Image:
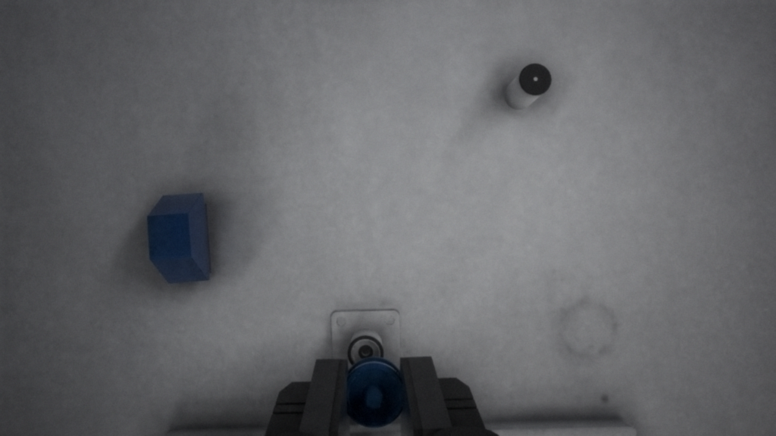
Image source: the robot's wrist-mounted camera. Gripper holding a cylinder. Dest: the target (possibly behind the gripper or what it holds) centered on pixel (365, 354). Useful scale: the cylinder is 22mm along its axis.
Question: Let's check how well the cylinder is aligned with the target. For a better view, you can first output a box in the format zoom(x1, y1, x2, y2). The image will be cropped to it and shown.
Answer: zoom(280, 256, 460, 436)
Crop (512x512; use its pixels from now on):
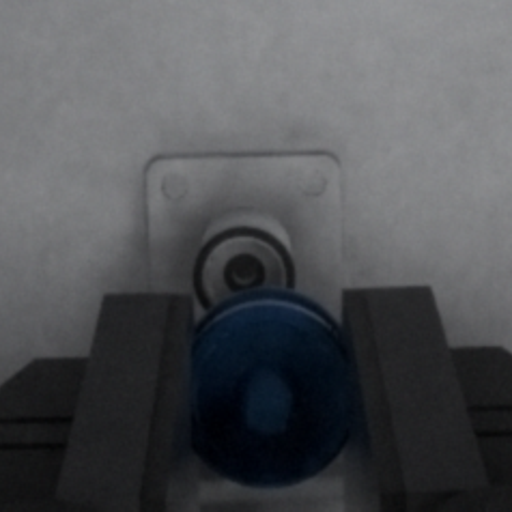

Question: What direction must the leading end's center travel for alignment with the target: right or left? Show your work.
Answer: Leading end at (266, 374), target at (243, 278)
Gap along the axis ≈ 1.0 mm
Pushed straight on, it lands at (266, 372)
Its miss has a component of 22.4 px right
Scale that way ≈ 12.18 px/mm
Offset = 22.4 / 12.18 = 1.8 mm
Answer: Left

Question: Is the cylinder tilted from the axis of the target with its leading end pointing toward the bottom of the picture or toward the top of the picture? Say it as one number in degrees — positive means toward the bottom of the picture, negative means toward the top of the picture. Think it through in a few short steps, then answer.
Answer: Leading end at (266, 374)
20 mm back along its center line: (267, 405)
If it were straight, that would be at (267, 425)
The difference has a component of 20.1 px toward the top of the picture
At about 14.15 px/mm, that's 20.1 / 14.15 = 1.4 mm
Its back end leans asin(1.4 / 20) = 4° that way, so its leading end points toward the bottom of the picture
Answer: 4

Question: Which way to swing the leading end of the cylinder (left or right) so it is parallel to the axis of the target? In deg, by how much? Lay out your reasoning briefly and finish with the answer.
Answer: Leading end at (266, 374)
20 mm back along its center line: (267, 405)
If it were straight, that would be at (267, 425)
The difference has a component of 0.2 px left
At about 13.96 px/mm, that's 0.2 / 13.96 = 0.0 mm
Its back end leans asin(0.0 / 20) = 0° that way
Answer: 0°

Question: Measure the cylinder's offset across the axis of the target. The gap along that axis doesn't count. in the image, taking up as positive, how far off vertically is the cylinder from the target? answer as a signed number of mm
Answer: -7.6 mm

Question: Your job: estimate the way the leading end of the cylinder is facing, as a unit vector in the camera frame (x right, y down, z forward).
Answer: [-0.02, 0.13, 0.99]

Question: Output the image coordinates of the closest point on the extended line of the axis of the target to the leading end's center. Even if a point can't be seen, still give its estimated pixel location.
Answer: (243, 280)
